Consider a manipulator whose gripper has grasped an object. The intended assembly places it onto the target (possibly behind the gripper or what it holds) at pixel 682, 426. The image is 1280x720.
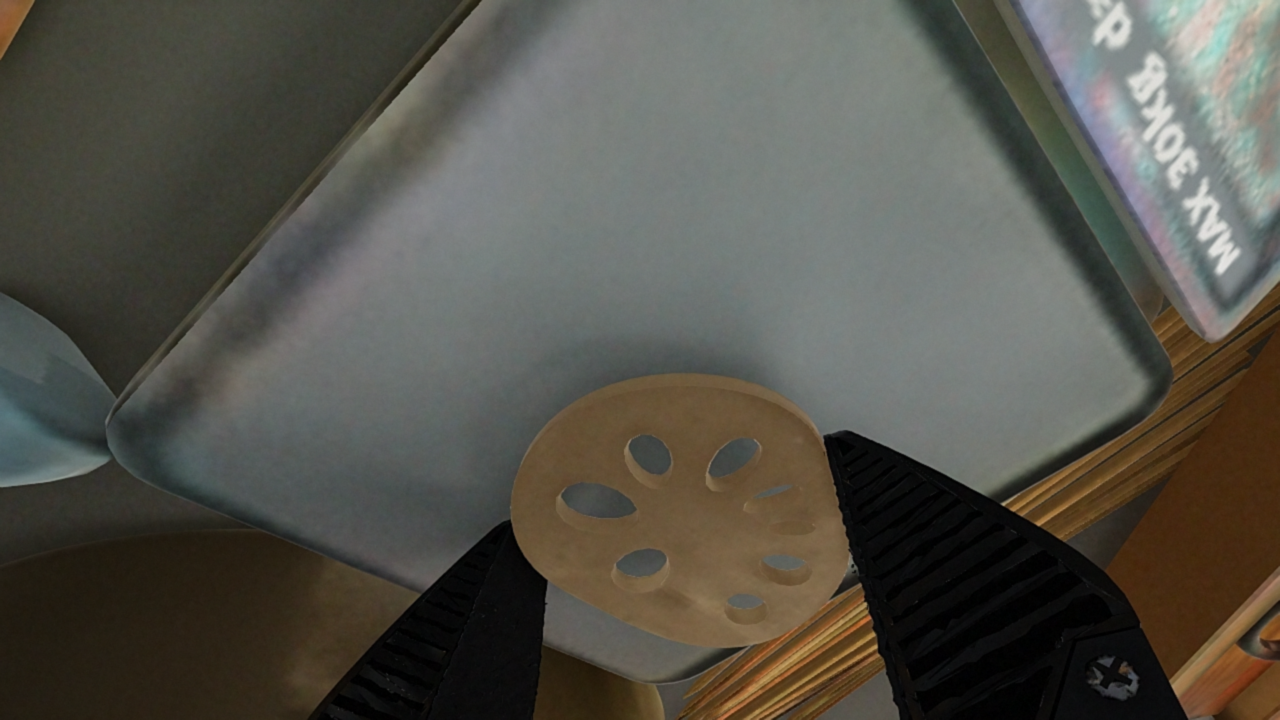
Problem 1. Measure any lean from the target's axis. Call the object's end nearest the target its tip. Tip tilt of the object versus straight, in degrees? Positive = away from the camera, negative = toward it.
+6°
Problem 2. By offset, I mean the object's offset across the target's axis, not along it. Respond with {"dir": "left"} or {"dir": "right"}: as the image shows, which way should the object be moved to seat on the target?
{"dir": "right"}
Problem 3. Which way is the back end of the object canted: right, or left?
It's canted left.
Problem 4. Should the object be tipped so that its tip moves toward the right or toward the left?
Its tip should move toward the left.
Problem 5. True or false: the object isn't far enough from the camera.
False
